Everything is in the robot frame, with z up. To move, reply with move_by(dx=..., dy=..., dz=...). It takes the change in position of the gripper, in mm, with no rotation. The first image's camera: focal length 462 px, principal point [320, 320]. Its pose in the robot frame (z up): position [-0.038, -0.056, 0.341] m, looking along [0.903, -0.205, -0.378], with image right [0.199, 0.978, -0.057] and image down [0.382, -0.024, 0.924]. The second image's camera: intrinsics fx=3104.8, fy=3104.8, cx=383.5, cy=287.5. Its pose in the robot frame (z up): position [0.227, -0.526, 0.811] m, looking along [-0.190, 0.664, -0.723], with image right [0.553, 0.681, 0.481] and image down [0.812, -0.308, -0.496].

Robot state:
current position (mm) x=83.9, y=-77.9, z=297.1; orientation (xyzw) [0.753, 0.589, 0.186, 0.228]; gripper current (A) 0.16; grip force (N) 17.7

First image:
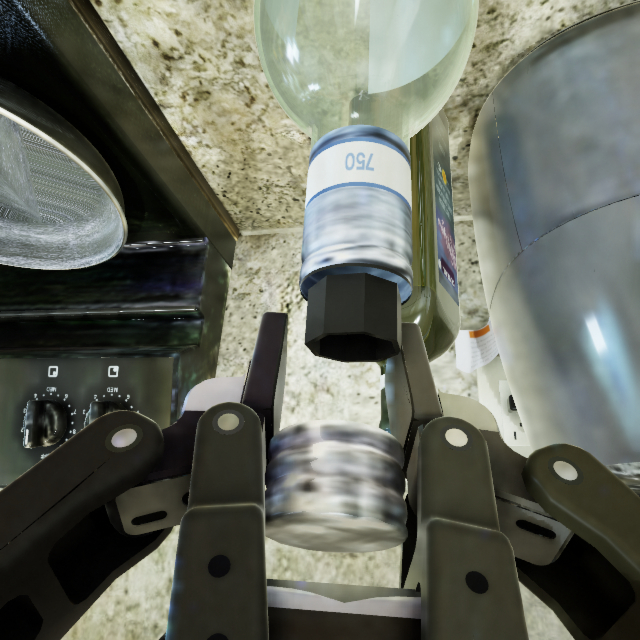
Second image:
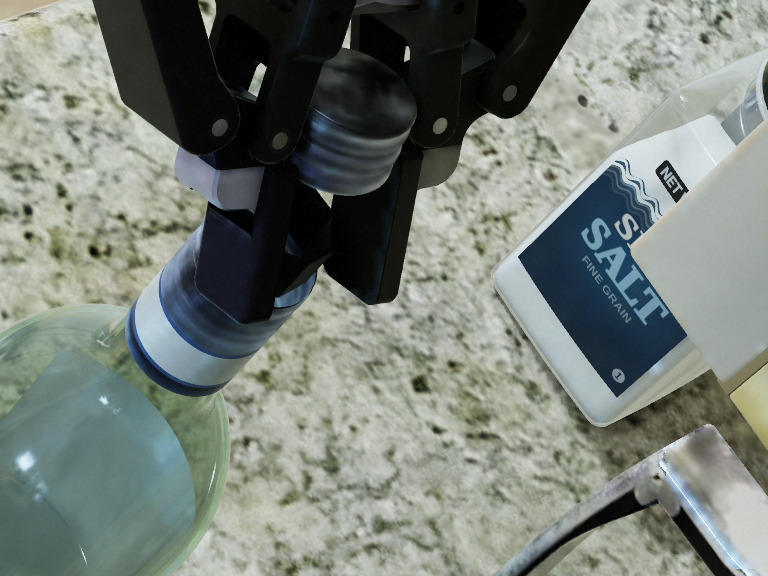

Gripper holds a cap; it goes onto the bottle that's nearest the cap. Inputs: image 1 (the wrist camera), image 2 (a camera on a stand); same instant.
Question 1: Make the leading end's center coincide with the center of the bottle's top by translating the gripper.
move_by(dx=3.5, dy=2.8, dz=-24.5)
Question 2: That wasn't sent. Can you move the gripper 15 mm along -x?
move_by(dx=-15.0, dy=0.0, dz=0.0)
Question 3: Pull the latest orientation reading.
[0.753, 0.589, 0.186, 0.228]
